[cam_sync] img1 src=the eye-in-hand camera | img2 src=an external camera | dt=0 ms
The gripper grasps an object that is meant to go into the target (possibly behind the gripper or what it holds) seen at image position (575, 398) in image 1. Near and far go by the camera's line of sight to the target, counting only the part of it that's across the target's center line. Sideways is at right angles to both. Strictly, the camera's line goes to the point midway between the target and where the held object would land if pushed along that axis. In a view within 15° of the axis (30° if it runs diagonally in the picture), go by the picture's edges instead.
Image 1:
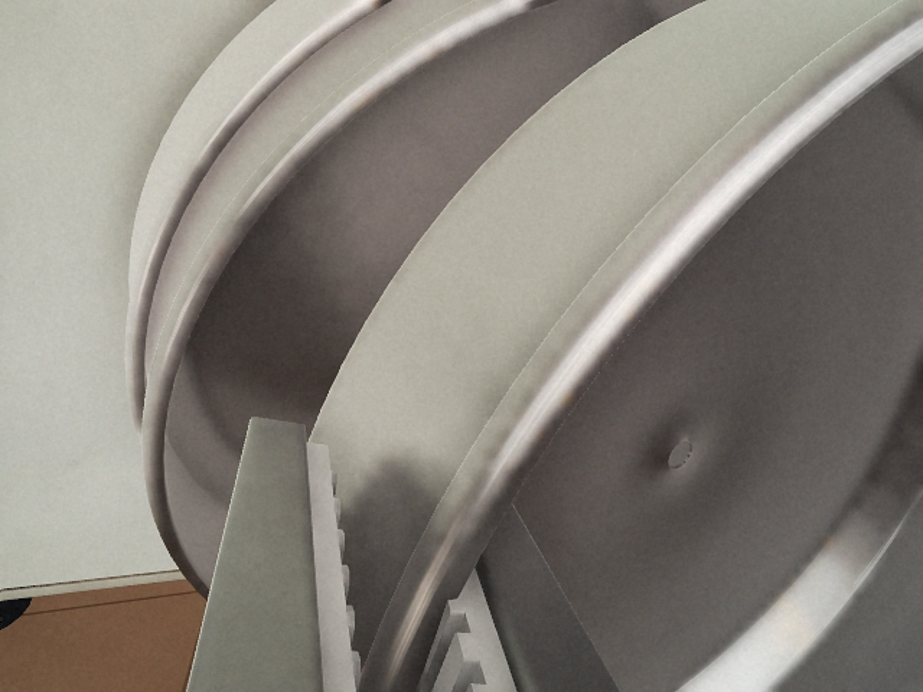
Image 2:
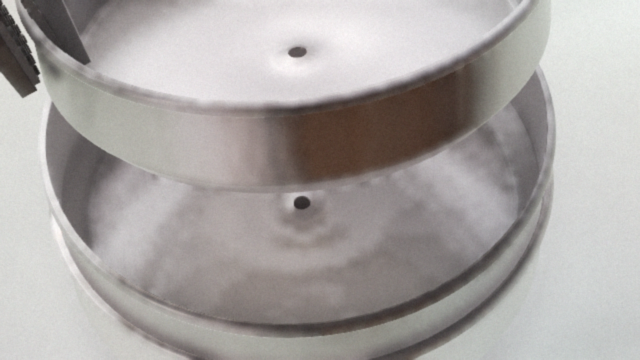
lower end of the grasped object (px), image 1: [673, 449]
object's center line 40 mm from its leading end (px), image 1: [888, 603]
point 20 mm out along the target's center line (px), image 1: [635, 468]
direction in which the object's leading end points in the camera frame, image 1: [-0.50, -0.41, 0.76]
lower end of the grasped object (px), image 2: [297, 57]
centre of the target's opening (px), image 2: [296, 124]
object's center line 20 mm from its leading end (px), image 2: [291, 1]
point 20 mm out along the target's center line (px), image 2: [292, 78]
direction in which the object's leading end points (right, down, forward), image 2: [0.09, 0.78, 0.62]
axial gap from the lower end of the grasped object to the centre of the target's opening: 2.2 cm
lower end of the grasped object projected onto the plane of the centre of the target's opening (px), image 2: [301, 107]
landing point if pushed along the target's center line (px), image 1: [603, 374]

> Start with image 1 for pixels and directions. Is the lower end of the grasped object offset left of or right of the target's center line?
right

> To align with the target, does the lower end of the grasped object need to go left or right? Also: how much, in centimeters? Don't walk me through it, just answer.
left, 0.7 cm

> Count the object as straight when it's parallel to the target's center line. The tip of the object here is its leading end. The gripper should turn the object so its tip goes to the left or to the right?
So the tip goes to the right.

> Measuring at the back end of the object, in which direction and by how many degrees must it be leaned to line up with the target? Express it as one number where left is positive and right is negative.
+10°

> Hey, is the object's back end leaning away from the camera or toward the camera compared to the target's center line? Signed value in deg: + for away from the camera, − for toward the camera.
-5

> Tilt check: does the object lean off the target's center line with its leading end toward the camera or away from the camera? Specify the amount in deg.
away, 5°

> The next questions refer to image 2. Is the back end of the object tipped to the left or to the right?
left
